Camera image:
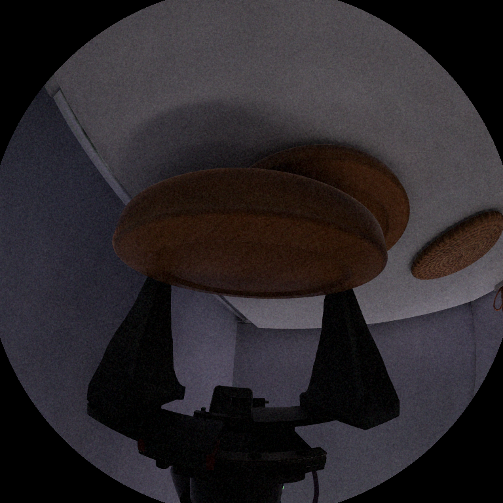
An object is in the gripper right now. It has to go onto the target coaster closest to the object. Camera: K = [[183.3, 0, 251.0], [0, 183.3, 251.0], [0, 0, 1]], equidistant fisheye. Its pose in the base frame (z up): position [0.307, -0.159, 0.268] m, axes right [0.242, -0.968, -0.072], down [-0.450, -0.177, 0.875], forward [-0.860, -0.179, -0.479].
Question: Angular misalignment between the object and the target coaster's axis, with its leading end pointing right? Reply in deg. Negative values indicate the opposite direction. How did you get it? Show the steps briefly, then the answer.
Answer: Leading end at [250, 262]
10 mm back along its center line: [248, 289]
If it were straight, that would be at [247, 288]
The difference has a component of 0.3 px left
At about 2.82 px/mm, that's 0.3 / 2.82 = 0.1 mm
Its rear end leans asin(0.1 / 10) = 1° that way, so its leading end points right
Final answer: +1
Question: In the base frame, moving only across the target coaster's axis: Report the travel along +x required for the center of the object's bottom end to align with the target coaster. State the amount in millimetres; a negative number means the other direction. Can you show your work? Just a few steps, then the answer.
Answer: Move right ≈ 27.2 mm, along [0.42, -0.91, 0.00]
Move farther from the camera ≈ 13.3 mm, along [-0.91, -0.42, 0.00]
x: 27.2 × 0.42 + 13.3 × -0.91 = -0.7 mm
Final answer: -0.7
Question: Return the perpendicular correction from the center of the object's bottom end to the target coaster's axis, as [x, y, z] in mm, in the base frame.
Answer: [-0.8, -30.3, 0.0]
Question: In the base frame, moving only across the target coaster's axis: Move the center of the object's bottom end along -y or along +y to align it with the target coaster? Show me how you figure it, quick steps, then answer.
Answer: Move right ≈ 27.2 mm, along [0.42, -0.91, 0.00]
Move farther from the camera ≈ 13.3 mm, along [-0.91, -0.42, 0.00]
y: 27.2 × -0.91 + 13.3 × -0.42 = -30.3 mm
Final answer: -y
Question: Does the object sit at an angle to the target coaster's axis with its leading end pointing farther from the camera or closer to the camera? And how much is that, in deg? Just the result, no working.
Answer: 7° closer
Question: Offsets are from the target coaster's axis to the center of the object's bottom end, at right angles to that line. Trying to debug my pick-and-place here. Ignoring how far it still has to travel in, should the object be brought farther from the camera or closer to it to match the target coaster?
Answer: Farther
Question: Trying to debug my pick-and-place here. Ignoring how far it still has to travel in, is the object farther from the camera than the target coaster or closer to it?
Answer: Closer
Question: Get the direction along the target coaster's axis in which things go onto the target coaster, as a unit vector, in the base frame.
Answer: [0.00, 0.00, -1.00]
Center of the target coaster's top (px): [316, 242]
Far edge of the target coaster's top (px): [307, 278]
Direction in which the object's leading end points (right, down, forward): [0.06, -0.93, 0.37]
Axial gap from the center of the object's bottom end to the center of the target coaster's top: 15.8 mm
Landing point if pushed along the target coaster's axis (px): [253, 227]
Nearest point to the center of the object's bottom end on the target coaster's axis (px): [319, 274]
